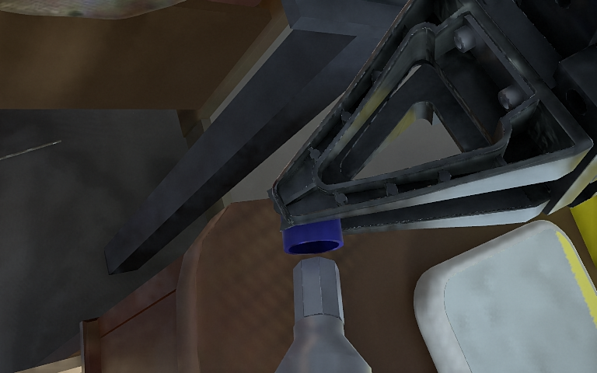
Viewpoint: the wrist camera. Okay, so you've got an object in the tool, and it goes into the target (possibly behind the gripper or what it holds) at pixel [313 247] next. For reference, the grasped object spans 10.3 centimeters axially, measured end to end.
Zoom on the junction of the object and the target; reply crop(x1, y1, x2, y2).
crop(230, 153, 450, 373)
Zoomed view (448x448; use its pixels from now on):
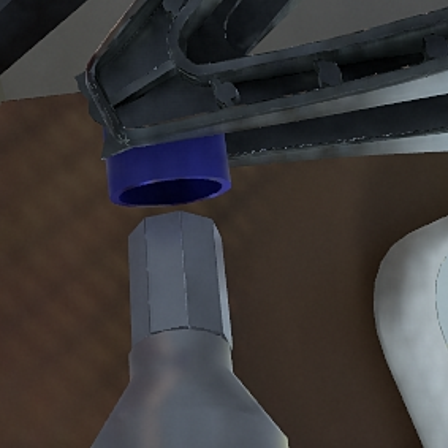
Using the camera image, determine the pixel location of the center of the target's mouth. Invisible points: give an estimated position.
(170, 192)
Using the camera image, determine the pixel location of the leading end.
(174, 237)
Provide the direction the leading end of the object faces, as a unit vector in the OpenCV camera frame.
[-0.04, -0.74, 0.67]
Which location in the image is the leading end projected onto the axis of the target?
(174, 231)
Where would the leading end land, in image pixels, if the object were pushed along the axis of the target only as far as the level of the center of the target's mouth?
(170, 199)
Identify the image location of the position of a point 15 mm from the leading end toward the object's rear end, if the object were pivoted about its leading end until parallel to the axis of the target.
(186, 341)
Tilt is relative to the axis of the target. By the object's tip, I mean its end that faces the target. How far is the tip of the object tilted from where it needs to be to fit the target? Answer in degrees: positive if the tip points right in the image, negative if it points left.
+2°
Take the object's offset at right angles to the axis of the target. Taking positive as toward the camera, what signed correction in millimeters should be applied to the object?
+4.5 mm
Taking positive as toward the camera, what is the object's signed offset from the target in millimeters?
-4.5 mm
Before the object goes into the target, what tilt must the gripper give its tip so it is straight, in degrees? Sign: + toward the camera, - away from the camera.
+22°
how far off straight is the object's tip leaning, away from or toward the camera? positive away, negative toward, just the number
+22°
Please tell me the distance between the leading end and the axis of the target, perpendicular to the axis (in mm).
4.5 mm
